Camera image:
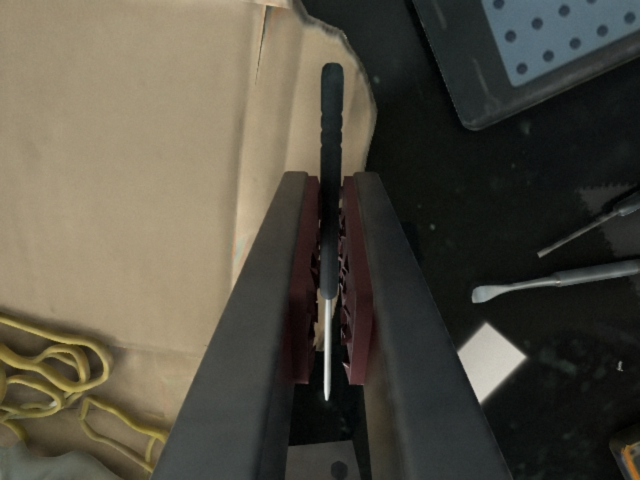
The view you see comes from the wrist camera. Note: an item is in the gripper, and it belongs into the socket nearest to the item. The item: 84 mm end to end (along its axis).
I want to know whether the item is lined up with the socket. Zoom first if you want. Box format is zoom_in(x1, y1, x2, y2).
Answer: zoom_in(190, 260, 410, 480)
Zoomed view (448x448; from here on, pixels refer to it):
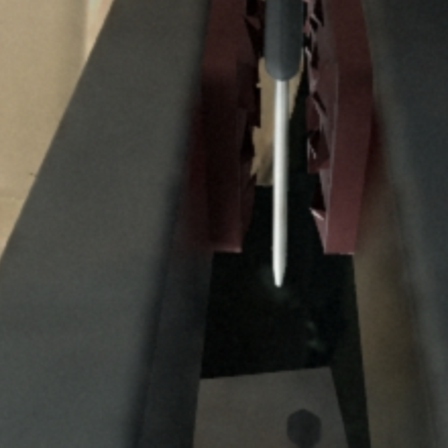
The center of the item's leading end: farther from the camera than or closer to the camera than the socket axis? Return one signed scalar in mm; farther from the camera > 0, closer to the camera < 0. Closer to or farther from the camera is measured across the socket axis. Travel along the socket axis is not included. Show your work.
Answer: Leading end at x=278, y=283, socket at x=304, y=428
Gap along the axis ≈ 24.8 mm
Pushed straight in, it lands at x=268, y=397
Its miss has a component of 24.2 px farther from the camera
Scale that way ≈ 6.9 px/mm
Offset = 24.2 / 6.9 = 3.5 mm
Answer: +3.5
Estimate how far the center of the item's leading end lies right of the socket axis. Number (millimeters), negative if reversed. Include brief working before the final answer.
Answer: Leading end at x=278, y=283, socket at x=304, y=428
Gap along the axis ≈ 24.8 mm
Pushed straight in, it lands at x=268, y=397
Its miss has a component of 39.2 px left
Scale that way ≈ 6.71 px/mm
Offset = 39.2 / 6.71 = 5.8 mm
Answer: -5.8
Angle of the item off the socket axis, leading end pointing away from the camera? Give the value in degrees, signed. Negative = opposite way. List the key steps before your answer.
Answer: If it were straight, the item would be seen about 39° from end-on
It's seen about 46° from end-on
Its rear end leans 46 - 39 = 7° farther from the camera, so its leading end points closer to the camera
Answer: -7
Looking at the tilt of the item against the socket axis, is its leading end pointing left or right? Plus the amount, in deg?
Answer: 4 degrees right
